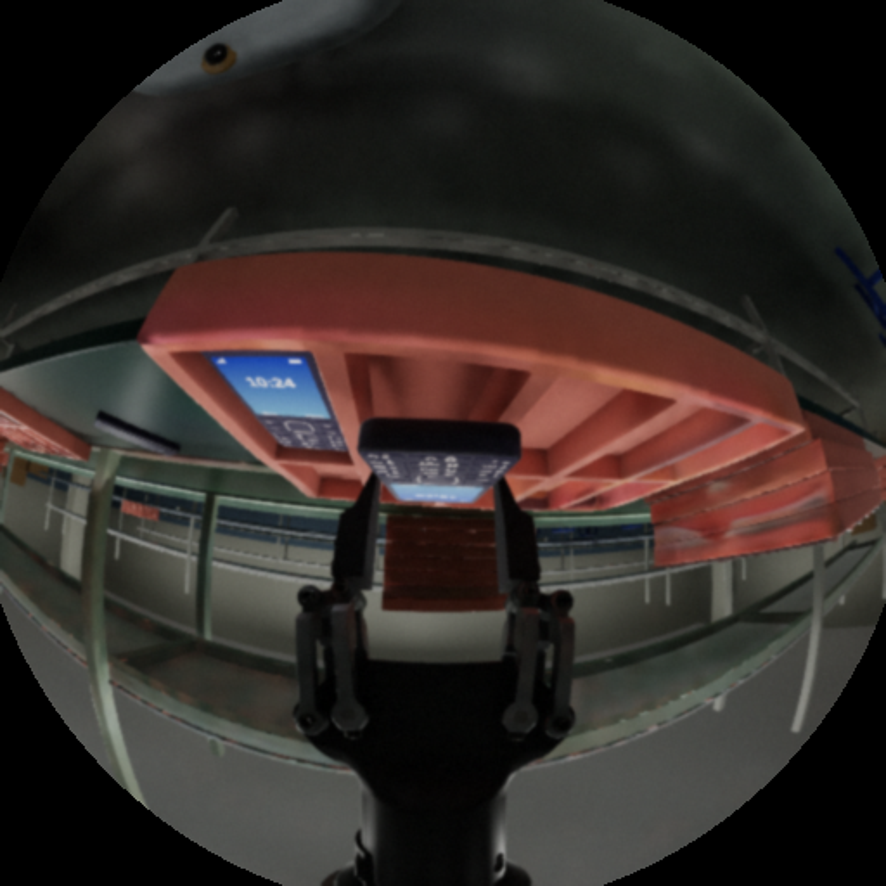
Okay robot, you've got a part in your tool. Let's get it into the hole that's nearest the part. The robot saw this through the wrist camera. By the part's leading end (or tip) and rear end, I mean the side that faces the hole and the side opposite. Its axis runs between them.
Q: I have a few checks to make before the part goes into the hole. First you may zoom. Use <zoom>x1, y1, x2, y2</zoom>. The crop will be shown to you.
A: <zoom>110, 160, 580, 630</zoom>
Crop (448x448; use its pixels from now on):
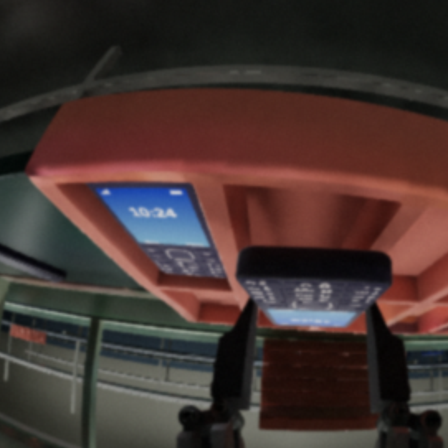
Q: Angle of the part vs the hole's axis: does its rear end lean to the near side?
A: no
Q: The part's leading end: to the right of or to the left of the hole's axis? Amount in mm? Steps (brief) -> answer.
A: Leading end at (312, 288), hole at (298, 262)
Gap along the axis ≈ 13.7 mm
Pushed straight in, it lands at (313, 265)
Its miss has a component of 15.2 px right
Scale that way ≈ 1.81 px/mm
Offset = 15.2 / 1.81 = 8.4 mm
Answer: right, 8.4 mm
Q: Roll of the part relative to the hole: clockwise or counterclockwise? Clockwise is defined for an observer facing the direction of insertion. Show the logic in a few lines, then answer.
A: Across its leading end, its midline runs from (265, 286) to (359, 290)
Matched to the hole, that would run from (265, 285) to (357, 291)
So it's rolled about 6° counterclockwise
Answer: counterclockwise
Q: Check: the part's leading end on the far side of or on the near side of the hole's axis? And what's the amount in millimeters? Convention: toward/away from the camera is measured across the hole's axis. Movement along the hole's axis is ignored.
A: Unclear from this view: probably between 1.0 mm to the far side and 12.0 mm to the far side. A closer look or another angle would help.
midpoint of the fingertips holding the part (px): (312, 289)
